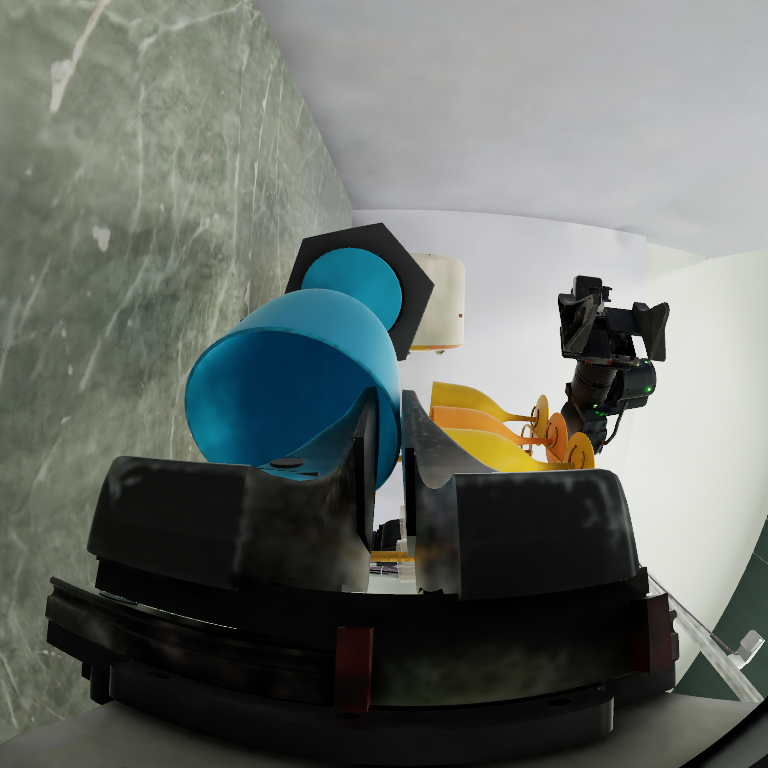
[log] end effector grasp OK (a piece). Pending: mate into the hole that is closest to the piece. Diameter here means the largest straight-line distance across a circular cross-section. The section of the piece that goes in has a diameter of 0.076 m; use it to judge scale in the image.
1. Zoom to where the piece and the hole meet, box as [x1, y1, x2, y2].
[160, 90, 520, 450]
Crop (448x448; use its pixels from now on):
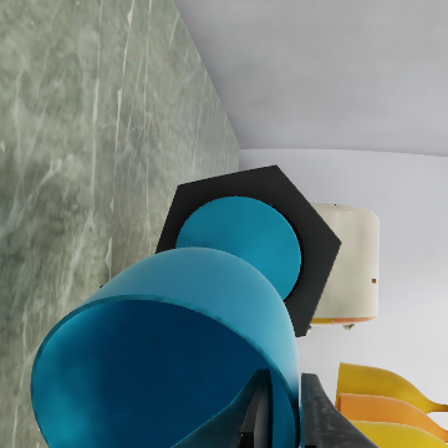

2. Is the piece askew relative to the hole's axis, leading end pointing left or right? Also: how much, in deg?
0°
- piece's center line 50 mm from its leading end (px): (222, 287)
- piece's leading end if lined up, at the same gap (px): (238, 259)

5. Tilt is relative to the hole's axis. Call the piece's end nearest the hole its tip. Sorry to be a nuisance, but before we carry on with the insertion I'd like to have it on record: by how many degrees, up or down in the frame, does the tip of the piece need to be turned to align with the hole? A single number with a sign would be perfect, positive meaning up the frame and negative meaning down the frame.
-16°
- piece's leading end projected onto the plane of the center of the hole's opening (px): (239, 258)
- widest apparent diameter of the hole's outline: 124 px
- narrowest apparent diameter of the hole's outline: 122 px

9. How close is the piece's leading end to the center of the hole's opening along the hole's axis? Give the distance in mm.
Hard to tell from nearly end-on: about 4 to 35 mm. A look from the side would settle it.
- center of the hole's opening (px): (241, 259)
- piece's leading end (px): (237, 258)
